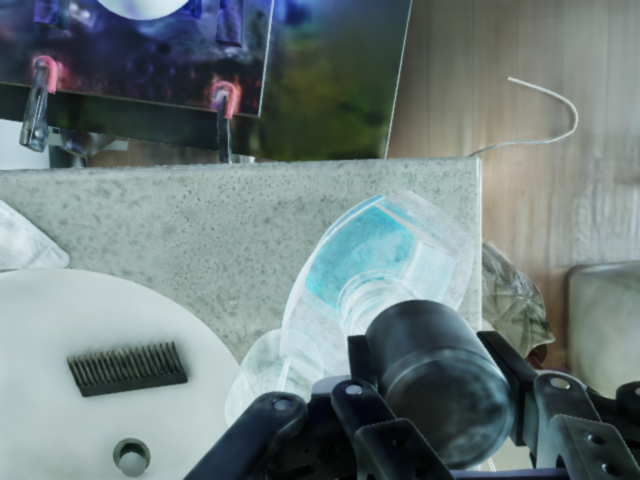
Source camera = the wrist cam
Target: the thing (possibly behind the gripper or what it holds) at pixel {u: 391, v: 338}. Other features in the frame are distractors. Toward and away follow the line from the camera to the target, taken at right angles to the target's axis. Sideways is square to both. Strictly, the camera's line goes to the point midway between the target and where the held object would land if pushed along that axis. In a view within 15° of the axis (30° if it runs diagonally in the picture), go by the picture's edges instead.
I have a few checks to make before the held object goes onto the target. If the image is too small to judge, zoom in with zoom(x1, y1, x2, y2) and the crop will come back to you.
zoom(320, 210, 530, 420)
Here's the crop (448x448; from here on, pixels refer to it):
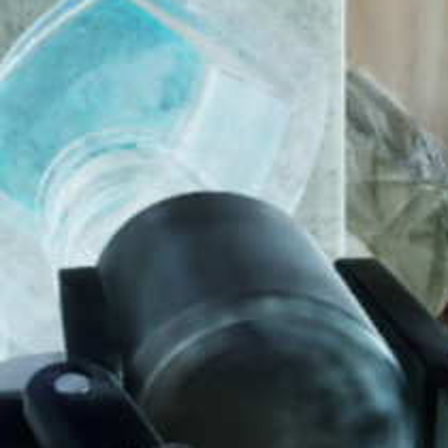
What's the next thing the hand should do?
Swing the held object's rear end 5° closer to the camera, pivoting on its leading end. Move the held object 7 mm left and 6 mm closer to the camera. Then push it straight on.
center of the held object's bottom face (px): (208, 301)
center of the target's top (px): (153, 274)
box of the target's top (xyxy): [59, 183, 246, 365]
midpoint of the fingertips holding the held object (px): (211, 309)
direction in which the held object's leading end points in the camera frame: [0.03, -0.19, 0.98]
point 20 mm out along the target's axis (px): (168, 312)
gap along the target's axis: 6 mm
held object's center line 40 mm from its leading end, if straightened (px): (262, 401)
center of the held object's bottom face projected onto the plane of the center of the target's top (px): (202, 289)
